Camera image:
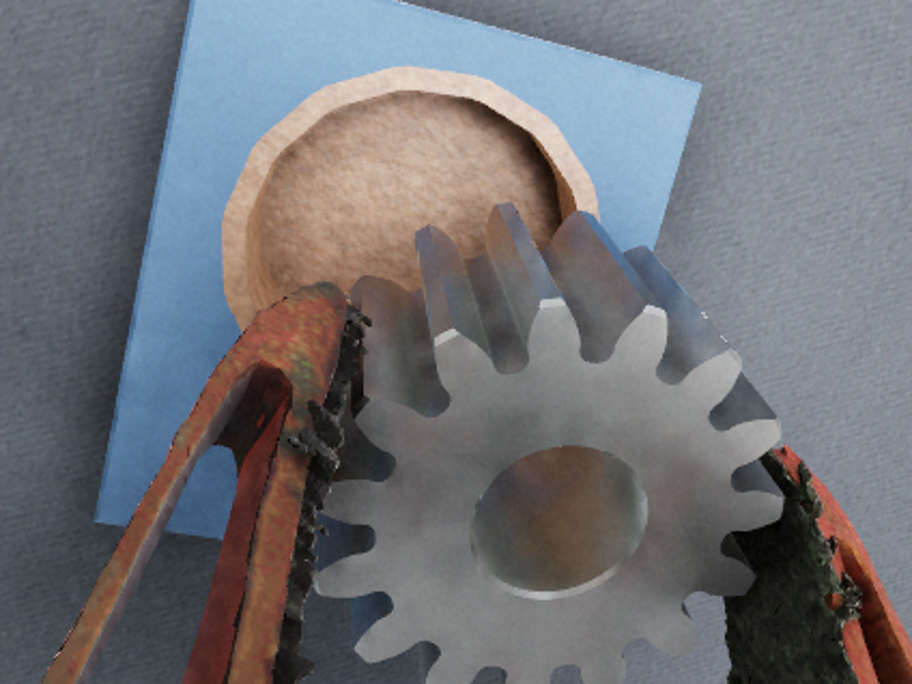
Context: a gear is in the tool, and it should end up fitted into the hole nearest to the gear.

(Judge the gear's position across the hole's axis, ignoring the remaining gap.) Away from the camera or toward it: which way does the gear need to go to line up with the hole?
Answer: toward
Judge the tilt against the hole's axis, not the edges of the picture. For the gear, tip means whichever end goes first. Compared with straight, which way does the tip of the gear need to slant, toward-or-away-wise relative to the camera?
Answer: Away from the camera
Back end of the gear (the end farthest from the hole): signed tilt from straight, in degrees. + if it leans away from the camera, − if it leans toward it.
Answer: 6°
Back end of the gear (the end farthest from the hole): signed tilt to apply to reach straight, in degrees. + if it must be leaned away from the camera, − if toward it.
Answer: -6°
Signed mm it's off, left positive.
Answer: -7.6 mm
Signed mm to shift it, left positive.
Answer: 7.6 mm
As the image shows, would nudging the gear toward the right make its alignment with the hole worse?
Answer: Yes
